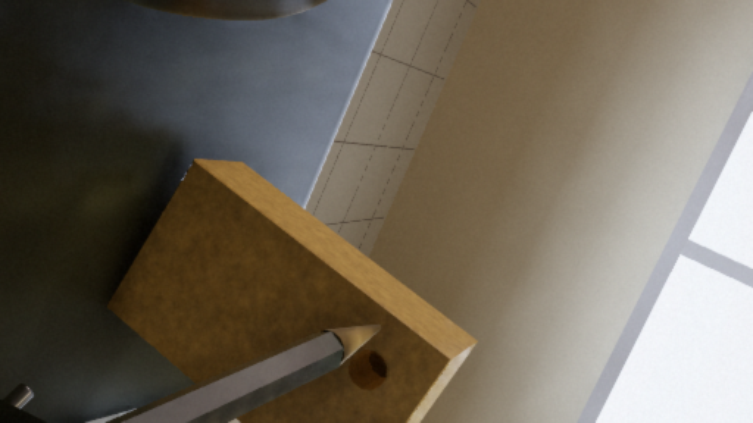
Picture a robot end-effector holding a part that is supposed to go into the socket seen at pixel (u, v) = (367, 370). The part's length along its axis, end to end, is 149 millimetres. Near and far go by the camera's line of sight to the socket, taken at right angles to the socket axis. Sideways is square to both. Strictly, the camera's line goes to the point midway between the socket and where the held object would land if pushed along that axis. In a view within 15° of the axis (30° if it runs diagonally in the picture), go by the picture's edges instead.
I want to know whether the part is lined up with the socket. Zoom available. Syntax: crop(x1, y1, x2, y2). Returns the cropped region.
crop(290, 200, 510, 420)
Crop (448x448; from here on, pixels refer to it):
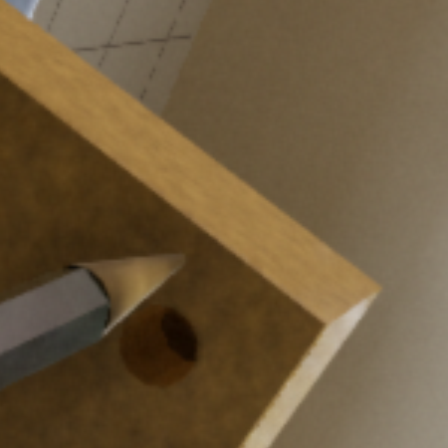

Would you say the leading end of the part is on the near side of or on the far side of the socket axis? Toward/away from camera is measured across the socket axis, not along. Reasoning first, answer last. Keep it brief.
Leading end at (181, 258), socket at (158, 346)
Gap along the axis ≈ 7.4 mm
Pushed straight in, it lands at (207, 247)
Its miss has a component of 87.2 px to the near side
Scale that way ≈ 9.78 px/mm
Offset = 87.2 / 9.78 = 8.9 mm
Answer: Near side

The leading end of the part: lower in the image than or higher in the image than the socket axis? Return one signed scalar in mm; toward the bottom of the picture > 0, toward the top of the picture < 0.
-6.3

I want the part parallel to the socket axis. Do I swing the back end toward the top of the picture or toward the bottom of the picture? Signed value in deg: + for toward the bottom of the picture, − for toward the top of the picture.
0

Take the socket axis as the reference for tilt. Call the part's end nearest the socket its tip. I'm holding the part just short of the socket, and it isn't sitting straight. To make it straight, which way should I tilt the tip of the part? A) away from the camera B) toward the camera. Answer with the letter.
A

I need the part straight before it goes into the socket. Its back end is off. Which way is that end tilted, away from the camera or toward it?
Away from the camera.
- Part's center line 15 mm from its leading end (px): (85, 303)
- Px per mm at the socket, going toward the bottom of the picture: 10.6
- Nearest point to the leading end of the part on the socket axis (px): (130, 361)
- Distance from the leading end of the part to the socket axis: 10.9 mm
